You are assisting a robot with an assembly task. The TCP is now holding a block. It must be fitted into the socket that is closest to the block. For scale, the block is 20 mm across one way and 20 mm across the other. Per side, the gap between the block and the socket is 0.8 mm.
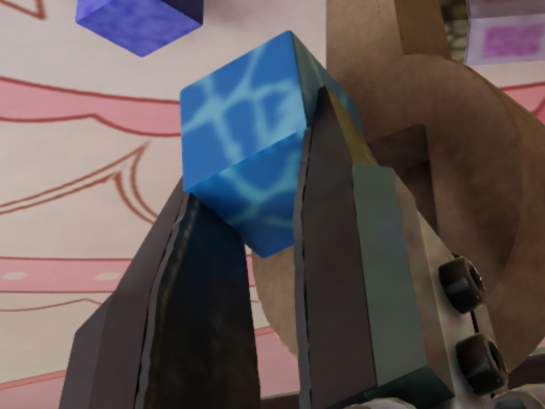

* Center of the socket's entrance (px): (374, 205)
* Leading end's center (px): (312, 180)
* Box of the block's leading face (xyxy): [251, 104, 382, 262]
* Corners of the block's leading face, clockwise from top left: (251, 160), (358, 104), (382, 204), (263, 262)
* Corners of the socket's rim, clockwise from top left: (316, 163), (424, 120), (441, 253), (322, 289)
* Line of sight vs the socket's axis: 40.3 degrees
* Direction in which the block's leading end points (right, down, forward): [0.53, 0.61, 0.59]
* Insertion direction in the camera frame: [0.63, 0.42, 0.65]
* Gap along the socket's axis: 11.3 mm
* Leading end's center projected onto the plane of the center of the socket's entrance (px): (357, 203)
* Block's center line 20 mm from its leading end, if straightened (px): (220, 134)
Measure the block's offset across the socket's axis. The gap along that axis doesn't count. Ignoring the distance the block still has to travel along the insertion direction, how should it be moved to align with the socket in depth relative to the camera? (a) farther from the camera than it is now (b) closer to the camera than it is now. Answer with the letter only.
b
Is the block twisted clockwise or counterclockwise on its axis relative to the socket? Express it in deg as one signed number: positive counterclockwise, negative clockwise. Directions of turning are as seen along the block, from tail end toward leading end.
13.3
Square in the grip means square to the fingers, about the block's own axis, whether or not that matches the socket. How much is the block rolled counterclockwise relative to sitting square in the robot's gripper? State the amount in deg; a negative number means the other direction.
-0.9
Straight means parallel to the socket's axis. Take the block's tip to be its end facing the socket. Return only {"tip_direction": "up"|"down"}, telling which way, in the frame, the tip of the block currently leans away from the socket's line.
{"tip_direction": "down"}
